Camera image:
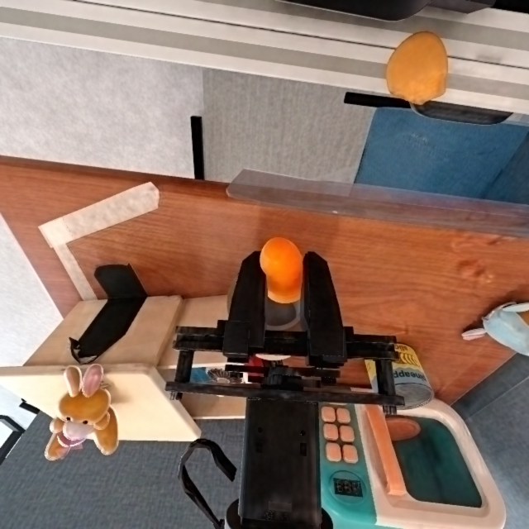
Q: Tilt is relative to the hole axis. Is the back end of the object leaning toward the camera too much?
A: Yes

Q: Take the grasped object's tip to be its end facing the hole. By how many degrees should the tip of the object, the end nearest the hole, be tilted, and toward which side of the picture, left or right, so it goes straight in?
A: 8° to the left

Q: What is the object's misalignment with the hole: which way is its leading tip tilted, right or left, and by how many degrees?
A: Right, 8 degrees

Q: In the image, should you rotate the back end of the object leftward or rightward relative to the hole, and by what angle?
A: Rightward, 8°

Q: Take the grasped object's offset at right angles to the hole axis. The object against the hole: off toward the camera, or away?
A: away

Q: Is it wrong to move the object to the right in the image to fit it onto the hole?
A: Yes

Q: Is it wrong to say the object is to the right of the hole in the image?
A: No

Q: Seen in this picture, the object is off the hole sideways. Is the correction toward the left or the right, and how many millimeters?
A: Toward the left, 4.6 mm
